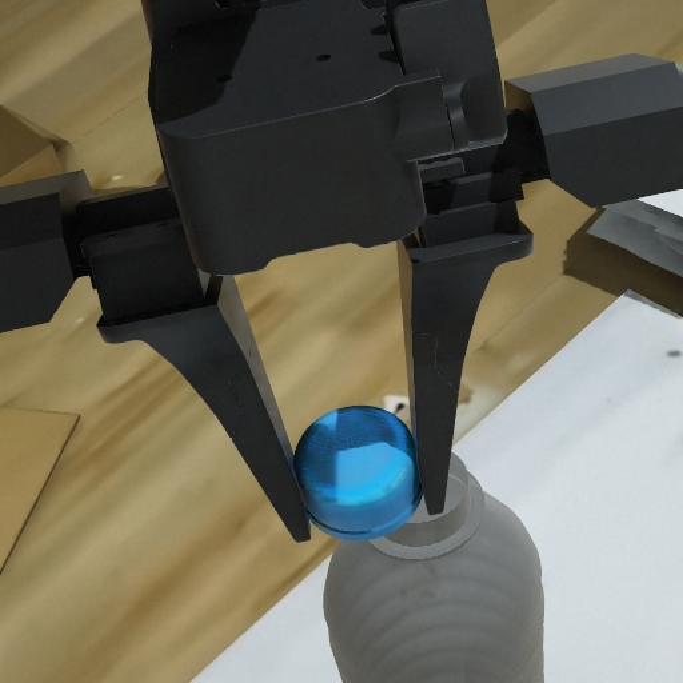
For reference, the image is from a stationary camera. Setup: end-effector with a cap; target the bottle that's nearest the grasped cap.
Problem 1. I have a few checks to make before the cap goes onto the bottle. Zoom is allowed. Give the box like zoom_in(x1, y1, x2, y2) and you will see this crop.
zoom_in(180, 320, 530, 670)
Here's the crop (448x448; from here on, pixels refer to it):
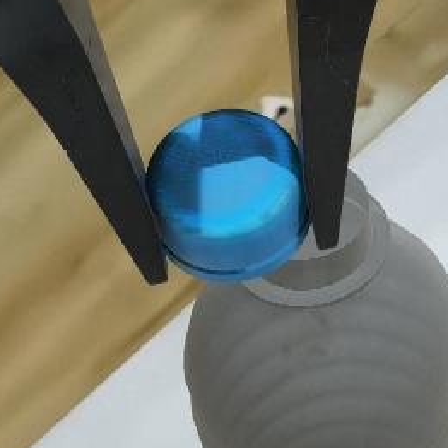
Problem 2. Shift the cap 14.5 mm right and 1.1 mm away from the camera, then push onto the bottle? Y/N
No. Swing the cap's upper end 3.6° away from the camera, pivoting on its leading end. Then make that move, and slide it straight on.
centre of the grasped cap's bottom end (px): (233, 215)
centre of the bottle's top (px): (305, 208)
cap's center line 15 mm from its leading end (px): (221, 172)
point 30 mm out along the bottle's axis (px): (285, 111)
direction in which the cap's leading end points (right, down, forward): [0.17, 0.64, 0.75]
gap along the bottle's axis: 4.1 mm
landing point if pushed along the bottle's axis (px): (236, 228)
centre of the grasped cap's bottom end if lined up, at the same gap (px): (302, 195)
